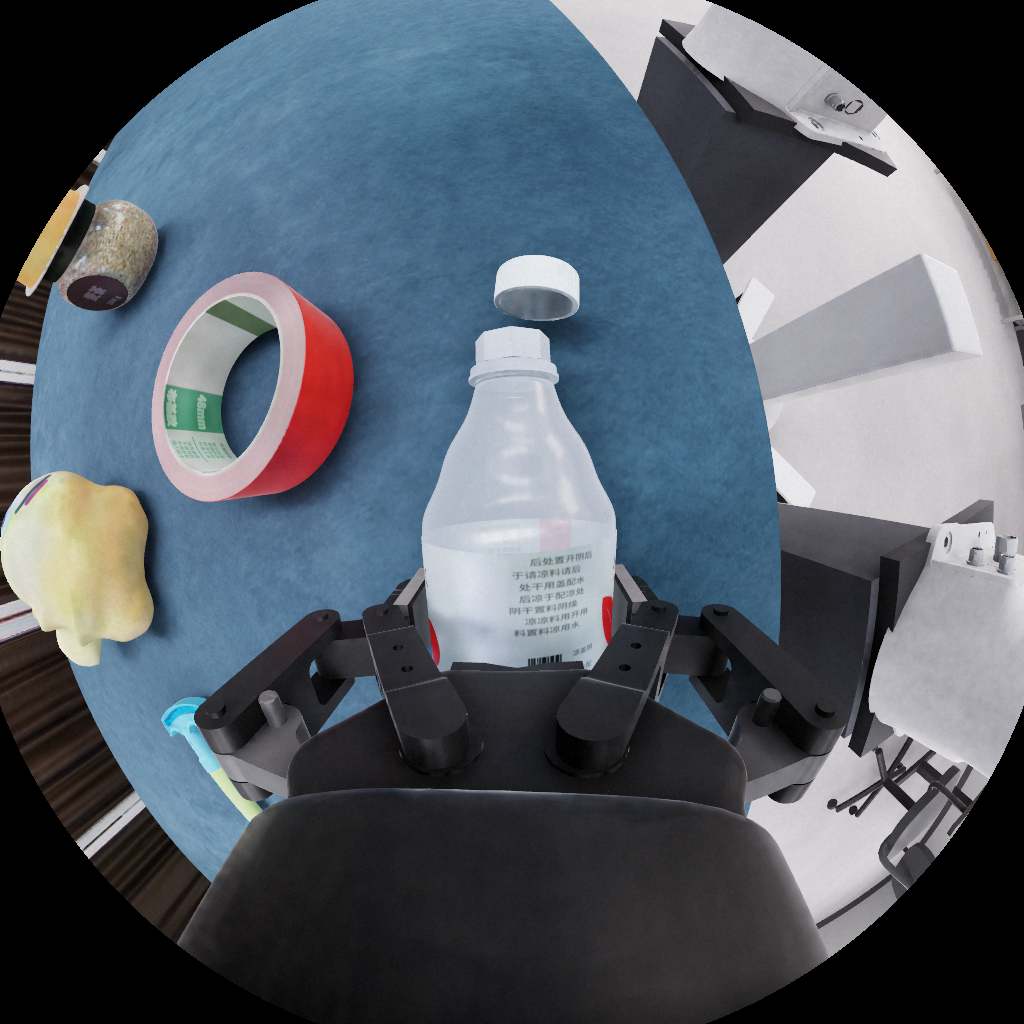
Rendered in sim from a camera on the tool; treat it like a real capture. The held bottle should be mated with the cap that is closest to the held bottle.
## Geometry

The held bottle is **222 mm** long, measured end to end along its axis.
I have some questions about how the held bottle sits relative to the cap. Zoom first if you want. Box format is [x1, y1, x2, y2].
[320, 230, 660, 570]
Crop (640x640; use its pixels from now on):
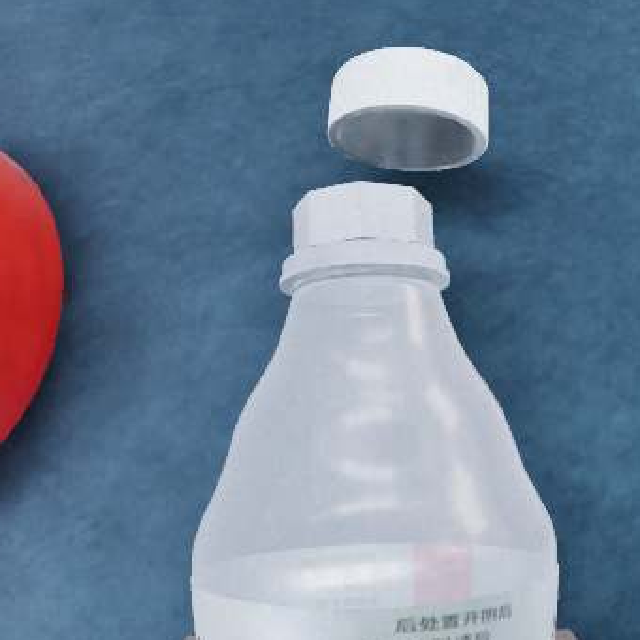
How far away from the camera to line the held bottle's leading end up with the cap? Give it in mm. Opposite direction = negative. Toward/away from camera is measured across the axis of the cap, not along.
1.0
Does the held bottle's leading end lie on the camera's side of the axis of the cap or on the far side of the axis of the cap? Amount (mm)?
Camera's side, 1.0 mm
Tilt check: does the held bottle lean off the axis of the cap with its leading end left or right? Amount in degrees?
Left, 6 deg
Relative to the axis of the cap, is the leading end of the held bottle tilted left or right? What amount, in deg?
Left, 6 deg
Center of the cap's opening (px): [407, 140]
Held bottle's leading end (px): [362, 205]
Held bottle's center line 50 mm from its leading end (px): [370, 464]
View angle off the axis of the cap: 65 deg
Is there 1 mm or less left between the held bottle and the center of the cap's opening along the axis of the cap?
No
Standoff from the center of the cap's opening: 15.4 mm
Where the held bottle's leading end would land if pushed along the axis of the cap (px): [367, 135]
